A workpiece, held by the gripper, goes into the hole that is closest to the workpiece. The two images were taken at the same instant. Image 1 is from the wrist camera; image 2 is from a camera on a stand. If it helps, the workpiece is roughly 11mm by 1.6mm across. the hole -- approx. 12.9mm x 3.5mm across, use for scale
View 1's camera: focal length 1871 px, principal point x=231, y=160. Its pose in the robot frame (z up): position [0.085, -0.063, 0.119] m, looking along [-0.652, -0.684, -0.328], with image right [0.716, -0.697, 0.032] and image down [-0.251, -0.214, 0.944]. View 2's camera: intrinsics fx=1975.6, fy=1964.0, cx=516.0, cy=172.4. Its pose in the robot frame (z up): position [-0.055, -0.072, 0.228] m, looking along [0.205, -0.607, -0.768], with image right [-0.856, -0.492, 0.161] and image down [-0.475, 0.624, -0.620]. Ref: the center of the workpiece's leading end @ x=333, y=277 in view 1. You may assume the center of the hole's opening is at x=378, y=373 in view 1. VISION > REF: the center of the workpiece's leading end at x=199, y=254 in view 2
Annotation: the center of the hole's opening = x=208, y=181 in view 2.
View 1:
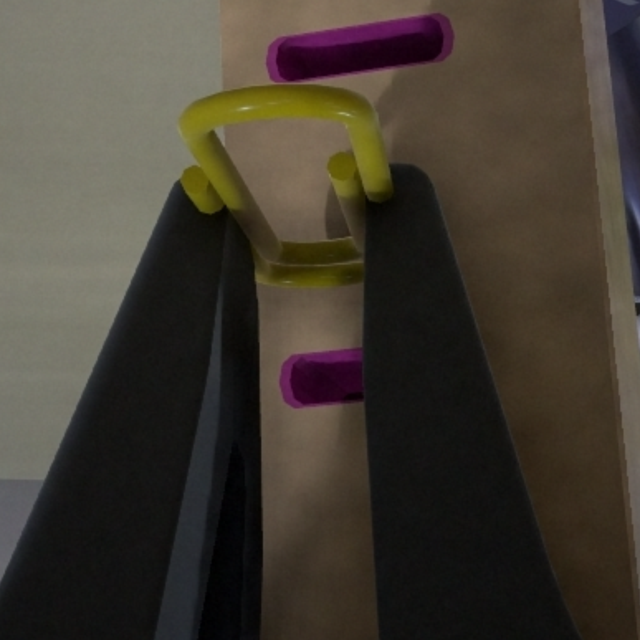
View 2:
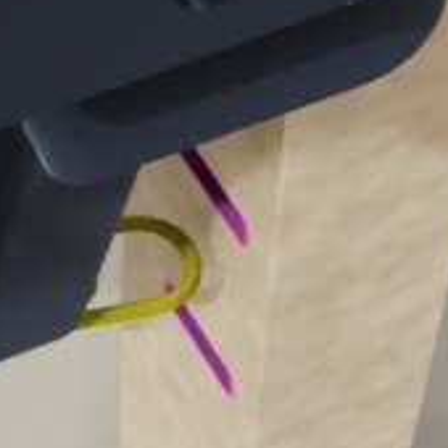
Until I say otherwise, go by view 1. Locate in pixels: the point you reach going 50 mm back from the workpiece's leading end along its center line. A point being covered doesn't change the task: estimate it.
x=249, y=102
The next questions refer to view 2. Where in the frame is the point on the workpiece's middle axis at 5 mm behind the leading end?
x=144, y=263
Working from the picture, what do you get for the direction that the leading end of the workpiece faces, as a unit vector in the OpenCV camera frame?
[0.88, -0.15, 0.45]
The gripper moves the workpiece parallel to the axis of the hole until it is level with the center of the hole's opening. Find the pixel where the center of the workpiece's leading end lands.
x=218, y=246
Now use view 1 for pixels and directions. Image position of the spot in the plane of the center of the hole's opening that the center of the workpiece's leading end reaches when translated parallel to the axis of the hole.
x=340, y=283
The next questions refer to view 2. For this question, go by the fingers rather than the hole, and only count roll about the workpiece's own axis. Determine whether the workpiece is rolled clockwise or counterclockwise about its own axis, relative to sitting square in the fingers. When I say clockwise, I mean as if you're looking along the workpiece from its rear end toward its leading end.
Counterclockwise
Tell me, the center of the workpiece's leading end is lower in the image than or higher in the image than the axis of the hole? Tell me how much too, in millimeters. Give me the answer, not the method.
Lower, 5.7 mm
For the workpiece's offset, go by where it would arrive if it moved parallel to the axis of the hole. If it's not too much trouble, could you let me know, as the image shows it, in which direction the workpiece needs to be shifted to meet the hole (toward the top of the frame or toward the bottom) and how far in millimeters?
Toward the top of the frame, 5.7 mm
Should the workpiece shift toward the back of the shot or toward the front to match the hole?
Toward the front
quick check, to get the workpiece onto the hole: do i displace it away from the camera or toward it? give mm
toward the camera, 4.3 mm
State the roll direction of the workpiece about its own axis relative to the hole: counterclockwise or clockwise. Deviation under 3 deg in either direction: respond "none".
none
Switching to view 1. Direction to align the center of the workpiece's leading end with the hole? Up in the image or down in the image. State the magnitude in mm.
Down, 6.6 mm
